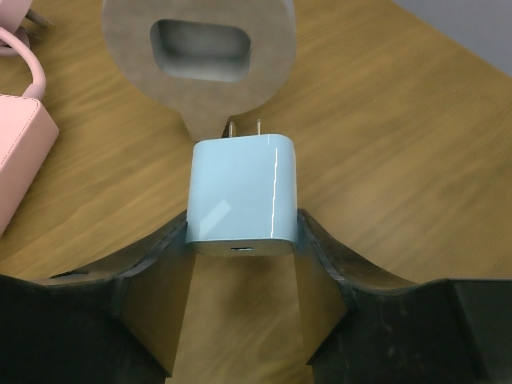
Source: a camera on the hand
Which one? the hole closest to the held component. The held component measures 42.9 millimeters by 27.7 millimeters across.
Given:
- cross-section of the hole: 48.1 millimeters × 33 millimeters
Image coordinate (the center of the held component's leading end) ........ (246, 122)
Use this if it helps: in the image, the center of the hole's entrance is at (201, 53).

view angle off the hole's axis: 39°
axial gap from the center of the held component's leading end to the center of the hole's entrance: 37 mm
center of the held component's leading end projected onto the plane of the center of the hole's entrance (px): (249, 66)
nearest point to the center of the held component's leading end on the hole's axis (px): (193, 110)
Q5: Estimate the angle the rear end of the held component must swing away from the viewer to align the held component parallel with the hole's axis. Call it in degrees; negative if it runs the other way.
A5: -7
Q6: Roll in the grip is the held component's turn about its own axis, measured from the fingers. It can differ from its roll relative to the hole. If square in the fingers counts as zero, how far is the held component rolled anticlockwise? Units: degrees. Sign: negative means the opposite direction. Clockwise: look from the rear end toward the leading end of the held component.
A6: +11
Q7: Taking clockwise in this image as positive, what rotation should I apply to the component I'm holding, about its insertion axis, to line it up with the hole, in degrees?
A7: +18°
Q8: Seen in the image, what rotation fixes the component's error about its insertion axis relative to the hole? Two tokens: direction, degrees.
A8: clockwise 18
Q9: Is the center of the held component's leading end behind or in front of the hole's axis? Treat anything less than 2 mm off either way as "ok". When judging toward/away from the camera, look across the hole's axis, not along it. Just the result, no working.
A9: behind
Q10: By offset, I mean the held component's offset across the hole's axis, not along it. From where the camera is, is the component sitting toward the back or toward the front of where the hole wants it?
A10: back
